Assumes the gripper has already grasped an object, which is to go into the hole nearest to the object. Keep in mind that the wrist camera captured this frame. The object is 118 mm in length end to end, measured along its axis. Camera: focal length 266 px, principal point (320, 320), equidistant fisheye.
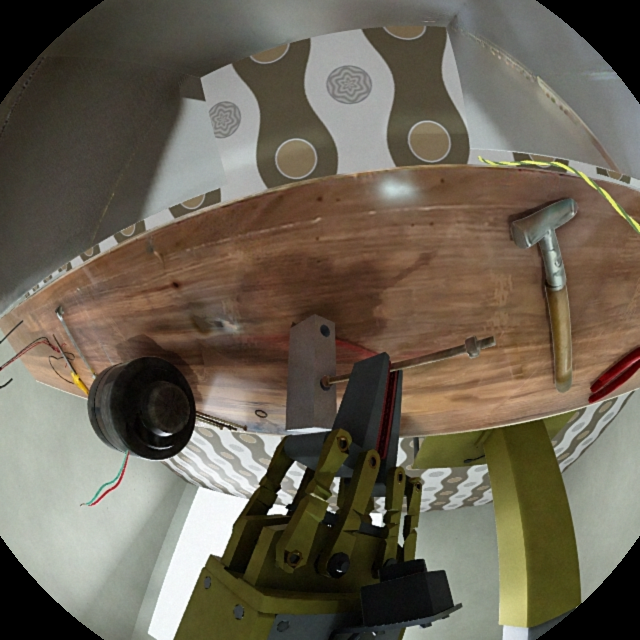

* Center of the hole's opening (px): (325, 384)
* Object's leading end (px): (325, 381)
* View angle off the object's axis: 43.0°
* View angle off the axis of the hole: 44.1°
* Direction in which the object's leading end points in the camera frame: [-0.66, 0.29, 0.70]
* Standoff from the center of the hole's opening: 0.4 mm
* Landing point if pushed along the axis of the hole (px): (324, 381)
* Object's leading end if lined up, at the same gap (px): (325, 383)
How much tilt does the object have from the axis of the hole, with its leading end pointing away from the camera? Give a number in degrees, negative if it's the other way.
1.4
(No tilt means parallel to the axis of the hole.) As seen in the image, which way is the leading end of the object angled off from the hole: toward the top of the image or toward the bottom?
top
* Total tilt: 4.4°
